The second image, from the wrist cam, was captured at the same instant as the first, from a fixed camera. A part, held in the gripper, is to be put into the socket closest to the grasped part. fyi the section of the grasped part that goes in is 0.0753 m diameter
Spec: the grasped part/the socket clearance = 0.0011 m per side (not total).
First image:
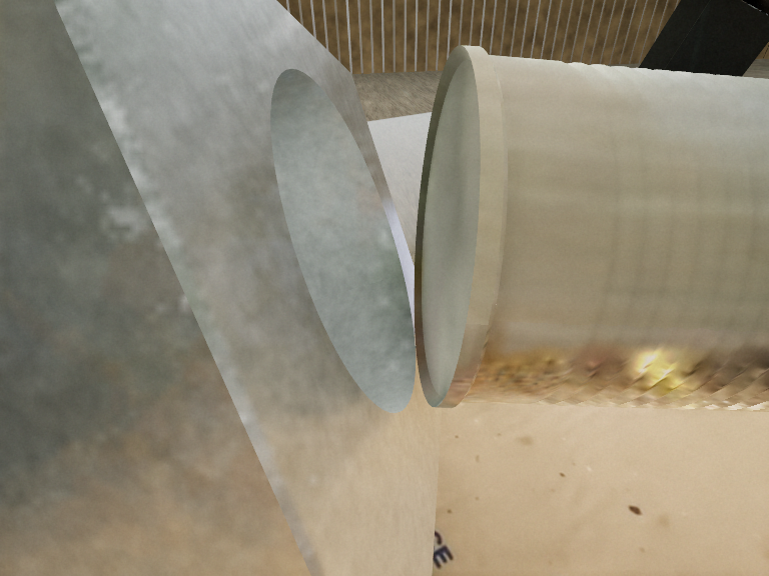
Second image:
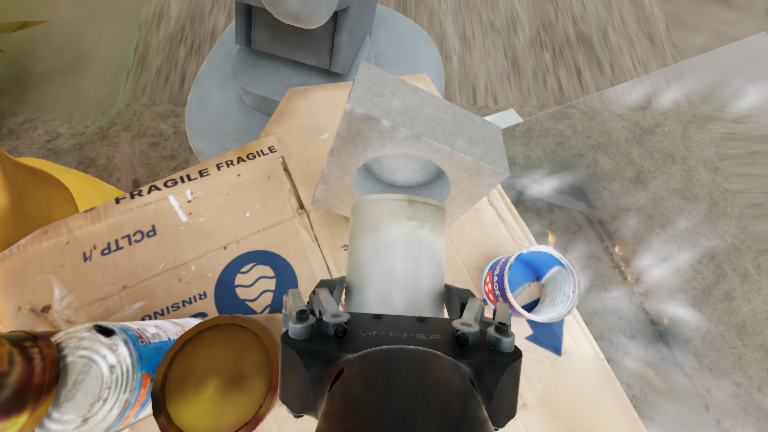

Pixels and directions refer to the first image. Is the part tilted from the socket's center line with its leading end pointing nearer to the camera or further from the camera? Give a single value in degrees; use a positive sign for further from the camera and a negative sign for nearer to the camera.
-13.8

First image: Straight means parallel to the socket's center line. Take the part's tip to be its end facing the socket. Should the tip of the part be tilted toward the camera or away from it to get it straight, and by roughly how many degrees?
Away from the camera, 13.8°
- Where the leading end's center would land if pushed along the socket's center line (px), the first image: (368, 255)
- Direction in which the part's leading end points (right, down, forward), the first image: [-1.00, -0.05, -0.04]

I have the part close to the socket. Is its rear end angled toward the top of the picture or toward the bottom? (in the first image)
Bottom
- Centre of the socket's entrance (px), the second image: (401, 189)
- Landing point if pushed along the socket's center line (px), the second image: (399, 191)
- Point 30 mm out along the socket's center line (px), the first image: (492, 200)

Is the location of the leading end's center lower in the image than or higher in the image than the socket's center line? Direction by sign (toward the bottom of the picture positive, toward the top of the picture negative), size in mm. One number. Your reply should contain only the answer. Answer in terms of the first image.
3.1

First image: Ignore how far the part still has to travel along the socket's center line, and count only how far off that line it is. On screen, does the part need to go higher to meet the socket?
Yes
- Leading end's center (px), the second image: (398, 207)
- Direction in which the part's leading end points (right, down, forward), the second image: [0.07, -0.98, 0.20]
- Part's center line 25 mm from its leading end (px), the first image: (543, 240)

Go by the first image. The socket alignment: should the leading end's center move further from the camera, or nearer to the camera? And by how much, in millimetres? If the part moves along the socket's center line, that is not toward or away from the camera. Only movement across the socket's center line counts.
0.7 mm nearer
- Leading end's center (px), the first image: (434, 234)
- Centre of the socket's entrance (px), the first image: (363, 242)
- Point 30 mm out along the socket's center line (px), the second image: (398, 219)
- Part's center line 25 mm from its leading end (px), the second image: (396, 238)

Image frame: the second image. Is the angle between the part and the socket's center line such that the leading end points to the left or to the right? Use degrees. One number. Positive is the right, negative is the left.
-2.0

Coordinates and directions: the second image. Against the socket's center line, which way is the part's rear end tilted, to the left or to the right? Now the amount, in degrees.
2.0° right

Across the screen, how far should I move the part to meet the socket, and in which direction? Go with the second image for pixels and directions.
0.9 mm to the right

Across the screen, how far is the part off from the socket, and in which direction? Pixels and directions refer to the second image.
0.9 mm to the left
